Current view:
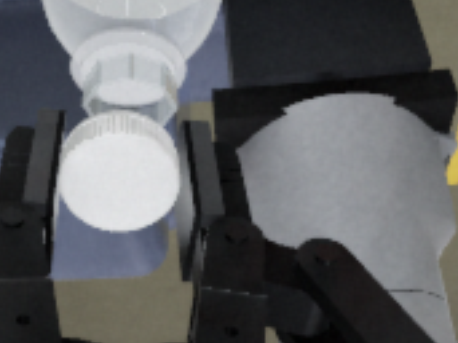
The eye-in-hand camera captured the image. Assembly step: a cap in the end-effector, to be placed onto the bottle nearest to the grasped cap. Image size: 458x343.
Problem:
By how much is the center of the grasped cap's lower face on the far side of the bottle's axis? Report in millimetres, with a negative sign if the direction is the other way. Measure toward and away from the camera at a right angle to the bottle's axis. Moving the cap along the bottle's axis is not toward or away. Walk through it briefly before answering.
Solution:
Leading end at (119, 159), bottle at (130, 106)
Gap along the axis ≈ 11.9 mm
Pushed straight on, it lands at (120, 122)
Its miss has a component of 16.5 px away from the camera
Scale that way ≈ 2.33 px/mm
Offset = 16.5 / 2.33 = 7.1 mm
Final answer: 7.1
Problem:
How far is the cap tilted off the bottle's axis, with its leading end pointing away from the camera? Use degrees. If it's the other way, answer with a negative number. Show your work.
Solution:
If it were straight, the cap would be seen about 56° from end-on
It's seen about 32° from end-on
Its back end leans 56 - 32 = 24° towards the camera, so its leading end points away from the camera
Final answer: 24
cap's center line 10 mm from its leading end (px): (119, 181)
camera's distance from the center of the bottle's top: 20.6 cm
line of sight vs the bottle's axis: 52°
